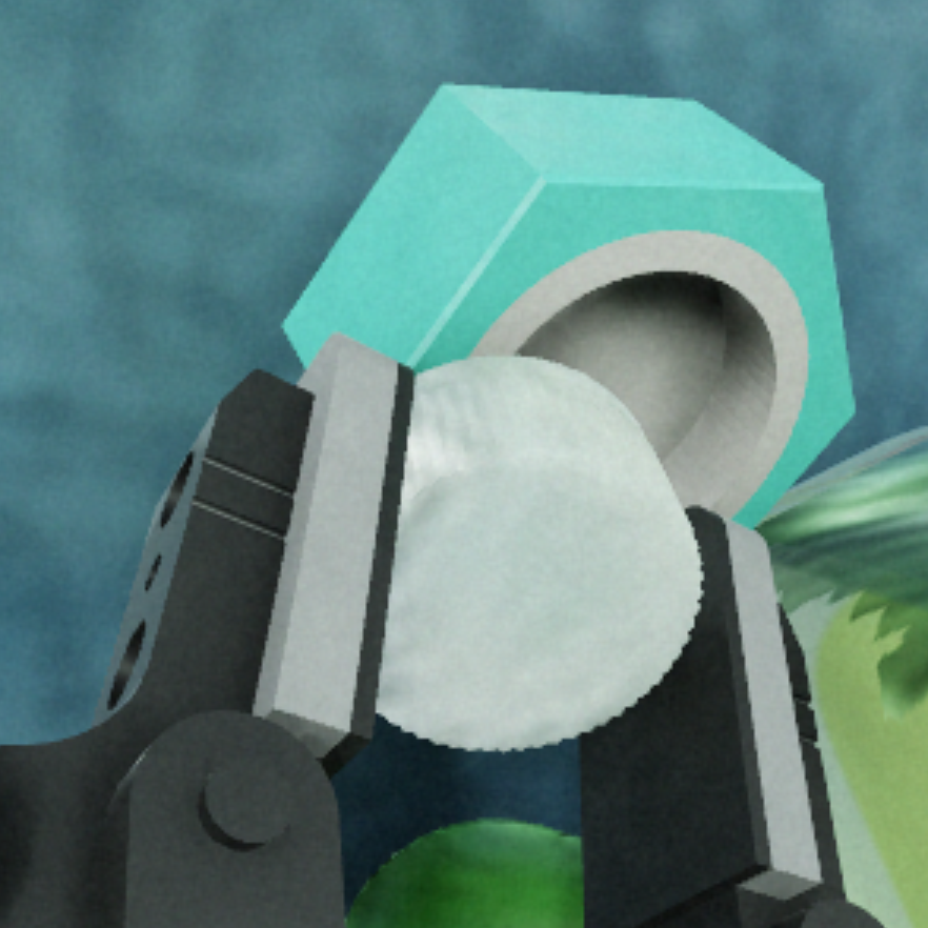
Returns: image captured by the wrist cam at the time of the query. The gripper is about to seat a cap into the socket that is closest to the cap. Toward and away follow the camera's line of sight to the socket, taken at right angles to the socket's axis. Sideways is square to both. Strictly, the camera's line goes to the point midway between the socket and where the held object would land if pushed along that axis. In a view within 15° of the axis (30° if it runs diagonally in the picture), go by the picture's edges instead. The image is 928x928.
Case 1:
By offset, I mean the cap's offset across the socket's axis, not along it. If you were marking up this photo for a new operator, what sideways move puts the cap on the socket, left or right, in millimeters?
Right, 15 mm
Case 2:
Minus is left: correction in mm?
15 mm
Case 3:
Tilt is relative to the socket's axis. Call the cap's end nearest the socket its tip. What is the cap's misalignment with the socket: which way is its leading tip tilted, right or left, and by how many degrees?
Right, 8.8 degrees
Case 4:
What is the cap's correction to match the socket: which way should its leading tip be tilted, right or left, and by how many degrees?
Left, 8.8 degrees
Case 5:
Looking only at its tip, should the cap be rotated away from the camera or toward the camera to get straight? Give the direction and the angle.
Toward the camera, 11.1°
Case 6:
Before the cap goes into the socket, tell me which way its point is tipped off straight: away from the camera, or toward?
Away
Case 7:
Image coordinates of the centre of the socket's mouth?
(629, 429)
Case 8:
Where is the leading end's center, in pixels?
(491, 508)
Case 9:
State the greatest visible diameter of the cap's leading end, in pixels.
334
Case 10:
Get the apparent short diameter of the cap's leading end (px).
280
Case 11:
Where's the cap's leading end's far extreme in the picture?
(573, 612)
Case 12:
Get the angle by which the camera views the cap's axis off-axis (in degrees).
33.4
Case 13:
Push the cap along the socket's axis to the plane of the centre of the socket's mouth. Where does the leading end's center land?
(473, 479)
